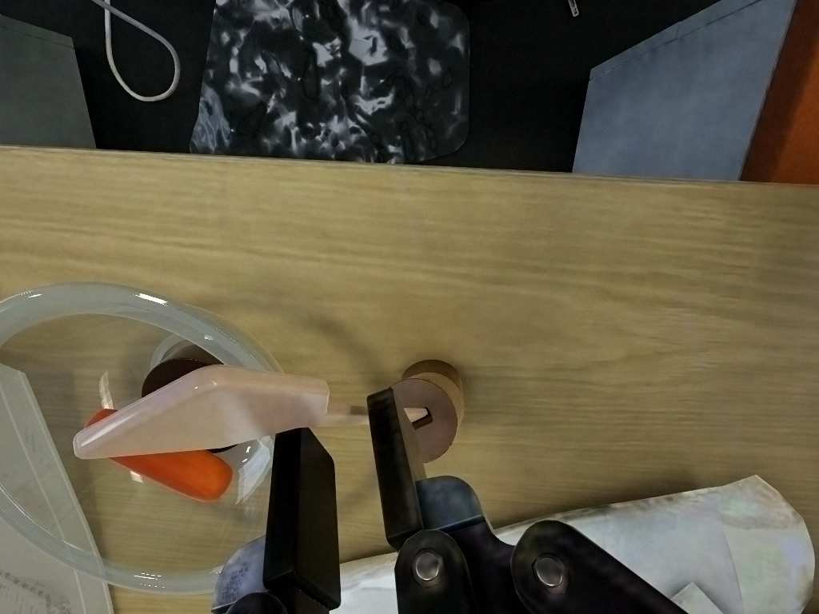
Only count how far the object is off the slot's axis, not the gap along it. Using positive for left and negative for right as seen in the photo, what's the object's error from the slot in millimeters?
-1 mm
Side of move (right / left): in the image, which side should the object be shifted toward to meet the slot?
Left
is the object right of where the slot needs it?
yes
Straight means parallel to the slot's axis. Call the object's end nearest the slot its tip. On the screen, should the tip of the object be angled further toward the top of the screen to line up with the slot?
Yes
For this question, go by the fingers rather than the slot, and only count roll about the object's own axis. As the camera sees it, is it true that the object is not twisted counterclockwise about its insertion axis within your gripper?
No
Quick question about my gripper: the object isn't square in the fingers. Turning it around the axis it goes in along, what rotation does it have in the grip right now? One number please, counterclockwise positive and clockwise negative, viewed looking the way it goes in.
5°
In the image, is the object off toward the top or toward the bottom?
Top
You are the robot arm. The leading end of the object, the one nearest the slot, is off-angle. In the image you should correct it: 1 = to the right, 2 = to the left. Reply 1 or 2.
2
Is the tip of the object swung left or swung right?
It's swung right.
